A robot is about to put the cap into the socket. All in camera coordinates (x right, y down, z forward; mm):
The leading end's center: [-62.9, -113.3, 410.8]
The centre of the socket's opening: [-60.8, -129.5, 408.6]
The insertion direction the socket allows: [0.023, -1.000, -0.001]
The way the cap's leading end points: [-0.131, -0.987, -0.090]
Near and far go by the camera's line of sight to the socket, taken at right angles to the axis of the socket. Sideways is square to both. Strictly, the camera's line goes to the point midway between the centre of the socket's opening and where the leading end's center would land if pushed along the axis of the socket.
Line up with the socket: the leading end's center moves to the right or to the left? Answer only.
Right
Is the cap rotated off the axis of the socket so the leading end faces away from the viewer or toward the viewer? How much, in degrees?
4° toward
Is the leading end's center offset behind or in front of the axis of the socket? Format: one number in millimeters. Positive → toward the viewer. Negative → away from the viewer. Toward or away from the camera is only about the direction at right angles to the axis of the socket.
-2
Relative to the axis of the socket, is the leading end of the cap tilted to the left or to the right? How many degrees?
10° left
